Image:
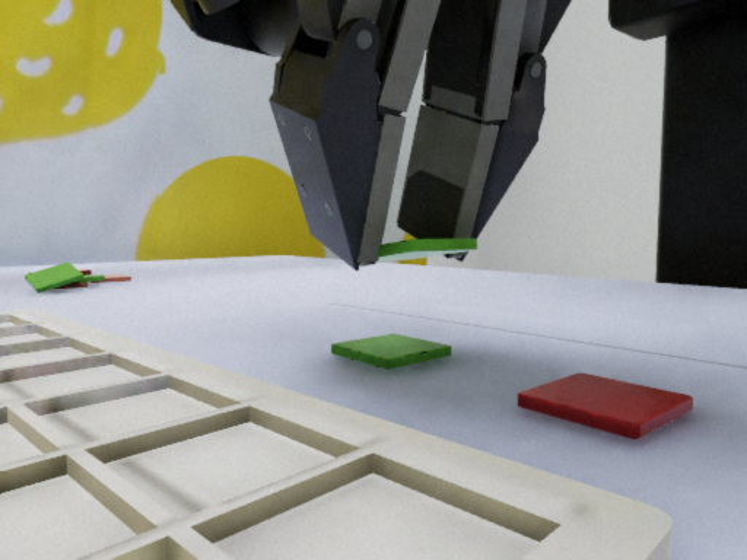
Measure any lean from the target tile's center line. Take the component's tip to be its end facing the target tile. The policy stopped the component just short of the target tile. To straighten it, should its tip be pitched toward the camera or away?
Its tip should be pitched away from the camera.
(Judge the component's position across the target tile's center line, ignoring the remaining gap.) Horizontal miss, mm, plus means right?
5.6 mm
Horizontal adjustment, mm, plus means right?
-5.6 mm
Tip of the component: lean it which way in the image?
Left
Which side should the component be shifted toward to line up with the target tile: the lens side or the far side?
the far side
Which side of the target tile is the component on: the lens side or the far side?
the lens side
